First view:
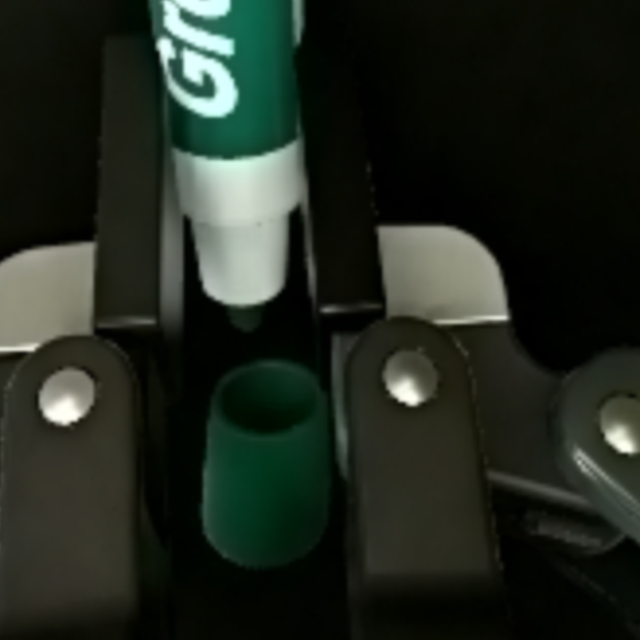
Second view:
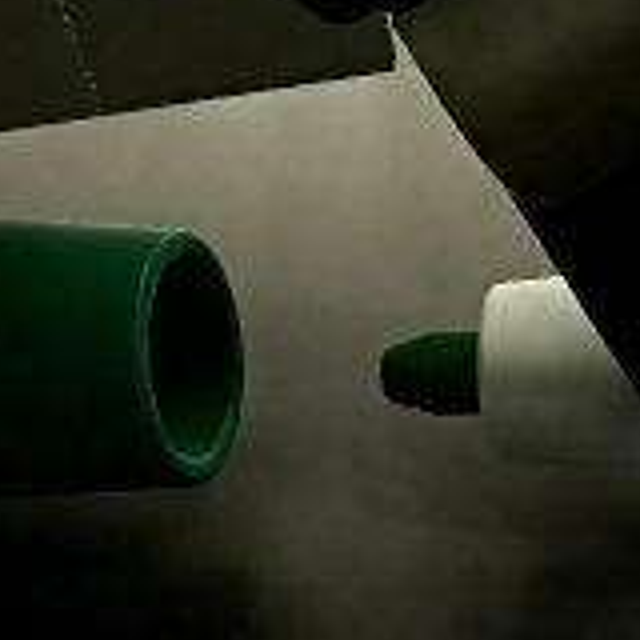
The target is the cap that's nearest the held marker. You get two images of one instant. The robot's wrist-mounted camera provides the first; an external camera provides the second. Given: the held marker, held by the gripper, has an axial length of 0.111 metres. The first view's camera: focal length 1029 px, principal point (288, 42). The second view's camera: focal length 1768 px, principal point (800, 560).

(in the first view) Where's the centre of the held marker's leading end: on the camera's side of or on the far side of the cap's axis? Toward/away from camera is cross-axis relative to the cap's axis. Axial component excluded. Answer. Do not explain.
Far side
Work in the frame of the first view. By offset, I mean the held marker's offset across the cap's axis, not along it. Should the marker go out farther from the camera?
No
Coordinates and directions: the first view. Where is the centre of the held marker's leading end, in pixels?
(247, 324)
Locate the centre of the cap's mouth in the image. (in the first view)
(269, 396)
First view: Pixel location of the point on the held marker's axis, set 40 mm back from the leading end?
(229, 54)
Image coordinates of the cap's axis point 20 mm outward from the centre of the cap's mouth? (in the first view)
(265, 276)
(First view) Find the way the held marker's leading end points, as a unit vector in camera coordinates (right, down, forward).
[0.04, 0.91, 0.40]
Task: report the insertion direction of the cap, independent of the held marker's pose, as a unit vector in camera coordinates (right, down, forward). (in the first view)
[0.02, 0.92, 0.40]
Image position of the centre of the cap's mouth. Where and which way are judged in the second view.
(195, 357)
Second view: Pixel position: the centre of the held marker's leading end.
(385, 374)
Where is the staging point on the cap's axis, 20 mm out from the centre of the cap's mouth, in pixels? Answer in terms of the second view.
(516, 354)
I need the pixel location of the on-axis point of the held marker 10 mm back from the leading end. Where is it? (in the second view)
(543, 371)
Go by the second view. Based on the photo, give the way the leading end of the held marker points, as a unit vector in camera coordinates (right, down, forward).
[-1.00, 0.01, 0.06]
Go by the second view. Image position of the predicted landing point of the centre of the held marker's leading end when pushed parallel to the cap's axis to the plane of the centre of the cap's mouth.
(216, 375)
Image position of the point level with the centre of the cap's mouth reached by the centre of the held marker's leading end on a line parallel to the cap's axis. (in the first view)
(249, 387)
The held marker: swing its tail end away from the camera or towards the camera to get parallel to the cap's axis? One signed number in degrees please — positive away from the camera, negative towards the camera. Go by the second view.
-1
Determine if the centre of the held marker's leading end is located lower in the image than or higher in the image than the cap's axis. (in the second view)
Lower
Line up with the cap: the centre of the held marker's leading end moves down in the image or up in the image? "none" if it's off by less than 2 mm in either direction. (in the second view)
none
